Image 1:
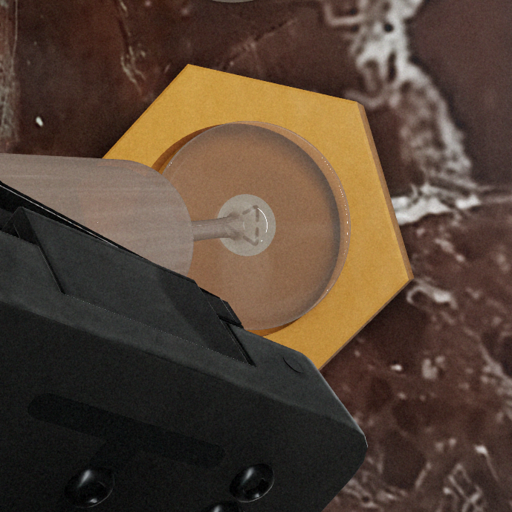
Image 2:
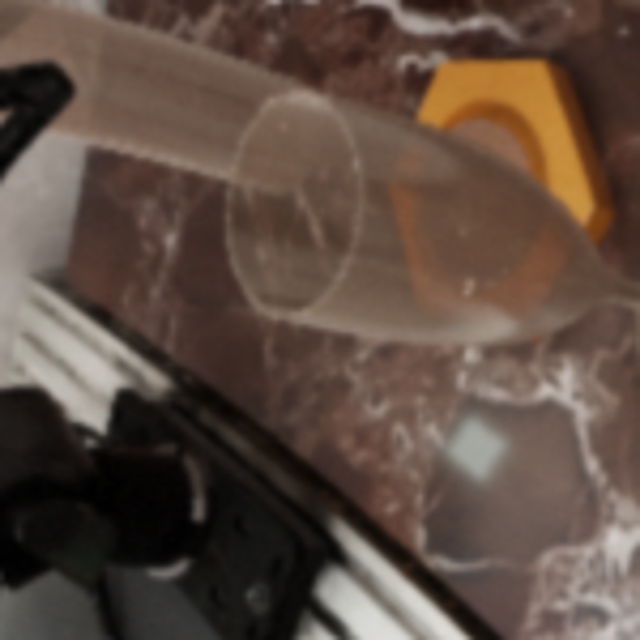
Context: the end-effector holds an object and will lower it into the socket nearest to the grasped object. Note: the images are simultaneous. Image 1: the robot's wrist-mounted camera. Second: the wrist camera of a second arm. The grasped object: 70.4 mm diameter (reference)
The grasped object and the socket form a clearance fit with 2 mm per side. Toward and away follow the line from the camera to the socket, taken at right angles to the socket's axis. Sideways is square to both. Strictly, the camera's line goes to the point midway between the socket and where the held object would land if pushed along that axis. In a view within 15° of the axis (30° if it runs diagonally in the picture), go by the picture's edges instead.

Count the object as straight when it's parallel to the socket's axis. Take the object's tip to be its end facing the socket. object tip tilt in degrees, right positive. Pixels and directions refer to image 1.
4

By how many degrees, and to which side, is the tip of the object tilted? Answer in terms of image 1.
4° to the right

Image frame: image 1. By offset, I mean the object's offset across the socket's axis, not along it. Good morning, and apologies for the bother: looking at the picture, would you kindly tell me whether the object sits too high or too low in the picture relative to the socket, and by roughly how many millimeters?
Too high, by 2.1 mm

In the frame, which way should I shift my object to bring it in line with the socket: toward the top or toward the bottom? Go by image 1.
bottom

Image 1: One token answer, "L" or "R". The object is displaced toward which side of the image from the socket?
R

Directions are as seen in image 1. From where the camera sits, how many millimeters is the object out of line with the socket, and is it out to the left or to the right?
7.0 mm, to the right

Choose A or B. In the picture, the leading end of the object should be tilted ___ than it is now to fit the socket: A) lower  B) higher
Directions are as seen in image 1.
A
